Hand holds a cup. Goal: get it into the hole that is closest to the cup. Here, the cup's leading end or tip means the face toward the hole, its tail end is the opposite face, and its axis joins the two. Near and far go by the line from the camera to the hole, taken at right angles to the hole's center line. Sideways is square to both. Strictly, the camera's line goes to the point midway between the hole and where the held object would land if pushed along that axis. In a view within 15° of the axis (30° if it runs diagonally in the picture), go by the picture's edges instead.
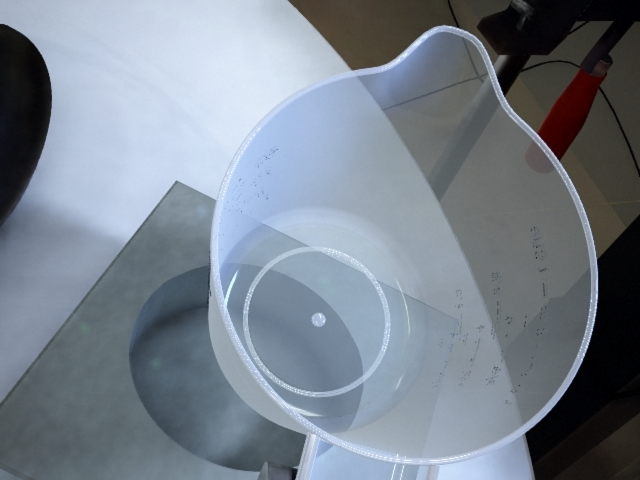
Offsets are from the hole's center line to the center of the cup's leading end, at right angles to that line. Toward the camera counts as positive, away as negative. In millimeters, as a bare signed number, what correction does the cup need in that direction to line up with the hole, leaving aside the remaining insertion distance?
11.8
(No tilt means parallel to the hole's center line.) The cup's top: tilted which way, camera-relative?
Toward the camera.
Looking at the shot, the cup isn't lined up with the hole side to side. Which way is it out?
Right
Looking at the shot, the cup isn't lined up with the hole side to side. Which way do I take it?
Left
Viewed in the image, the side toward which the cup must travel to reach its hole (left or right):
Left
